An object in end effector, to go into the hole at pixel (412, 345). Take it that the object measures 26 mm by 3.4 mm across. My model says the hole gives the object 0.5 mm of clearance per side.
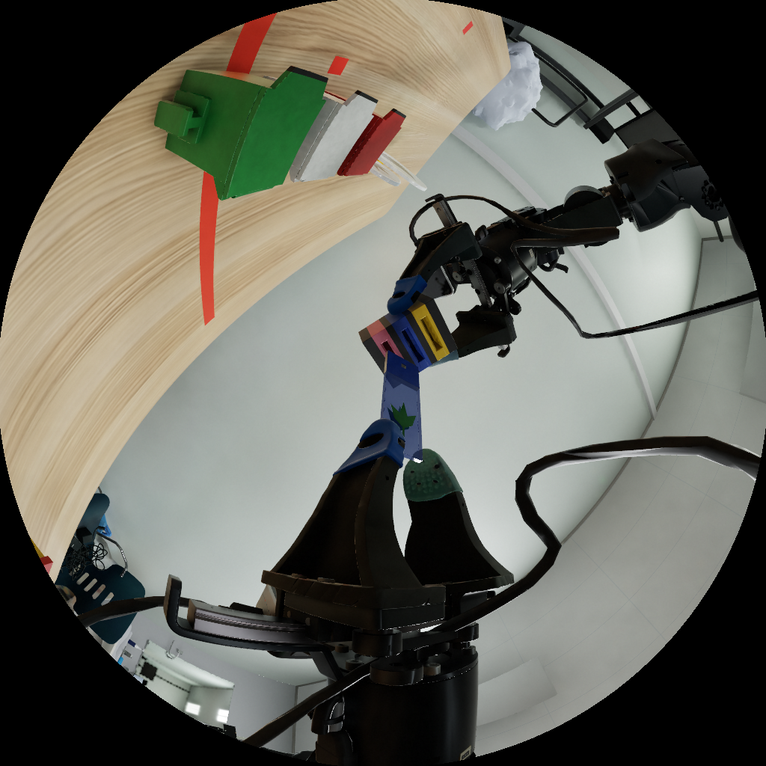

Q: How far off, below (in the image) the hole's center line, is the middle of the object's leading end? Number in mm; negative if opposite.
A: 8.5
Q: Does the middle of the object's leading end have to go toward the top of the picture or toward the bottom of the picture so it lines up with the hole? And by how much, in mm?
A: 8.5 mm up
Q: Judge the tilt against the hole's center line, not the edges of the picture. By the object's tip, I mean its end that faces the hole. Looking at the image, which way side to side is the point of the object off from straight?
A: Right
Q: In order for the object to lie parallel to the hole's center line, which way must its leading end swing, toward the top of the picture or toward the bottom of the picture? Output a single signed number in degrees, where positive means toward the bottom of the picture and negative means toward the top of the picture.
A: 15.7
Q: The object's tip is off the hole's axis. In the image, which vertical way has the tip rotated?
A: Up
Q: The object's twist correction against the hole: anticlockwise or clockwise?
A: The twist correction is clockwise.
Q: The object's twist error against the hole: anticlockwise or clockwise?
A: The twist error is anticlockwise.
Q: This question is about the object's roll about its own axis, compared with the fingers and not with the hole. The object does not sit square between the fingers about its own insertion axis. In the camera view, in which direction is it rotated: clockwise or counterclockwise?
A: Counterclockwise
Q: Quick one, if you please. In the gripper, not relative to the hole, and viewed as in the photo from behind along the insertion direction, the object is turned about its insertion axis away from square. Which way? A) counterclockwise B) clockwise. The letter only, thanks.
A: A
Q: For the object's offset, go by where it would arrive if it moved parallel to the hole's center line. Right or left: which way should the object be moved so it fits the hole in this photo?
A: right
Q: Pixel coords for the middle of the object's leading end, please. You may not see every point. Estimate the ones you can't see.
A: (402, 360)
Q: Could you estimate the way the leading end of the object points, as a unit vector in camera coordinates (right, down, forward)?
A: [0.06, -0.68, 0.73]
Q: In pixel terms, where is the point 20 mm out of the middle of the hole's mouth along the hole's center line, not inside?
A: (421, 355)
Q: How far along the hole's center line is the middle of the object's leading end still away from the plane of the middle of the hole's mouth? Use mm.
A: 5.5 mm
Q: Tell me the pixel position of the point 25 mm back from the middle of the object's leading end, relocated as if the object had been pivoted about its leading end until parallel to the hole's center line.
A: (412, 375)
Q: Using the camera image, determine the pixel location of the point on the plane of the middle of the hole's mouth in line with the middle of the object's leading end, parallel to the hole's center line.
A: (400, 357)
